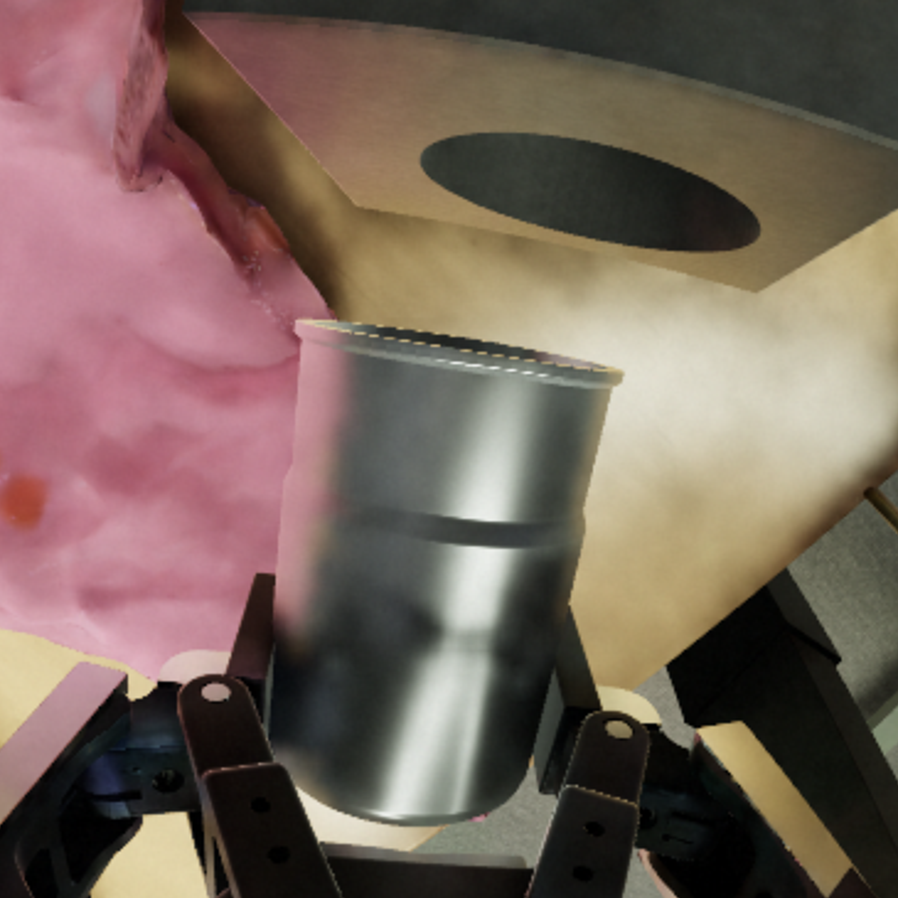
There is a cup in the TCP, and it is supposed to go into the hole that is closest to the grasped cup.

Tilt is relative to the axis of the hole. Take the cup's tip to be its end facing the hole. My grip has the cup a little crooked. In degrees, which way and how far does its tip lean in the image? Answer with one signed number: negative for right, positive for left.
3°
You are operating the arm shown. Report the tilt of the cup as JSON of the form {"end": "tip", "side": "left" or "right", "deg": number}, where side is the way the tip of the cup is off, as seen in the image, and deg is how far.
{"end": "tip", "side": "left", "deg": 3}
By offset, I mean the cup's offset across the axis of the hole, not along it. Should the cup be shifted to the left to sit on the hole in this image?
No
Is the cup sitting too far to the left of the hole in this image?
Yes
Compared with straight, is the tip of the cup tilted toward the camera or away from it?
The tip is tilted 7° toward the camera.
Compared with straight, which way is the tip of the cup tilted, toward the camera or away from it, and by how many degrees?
Toward the camera, 7°
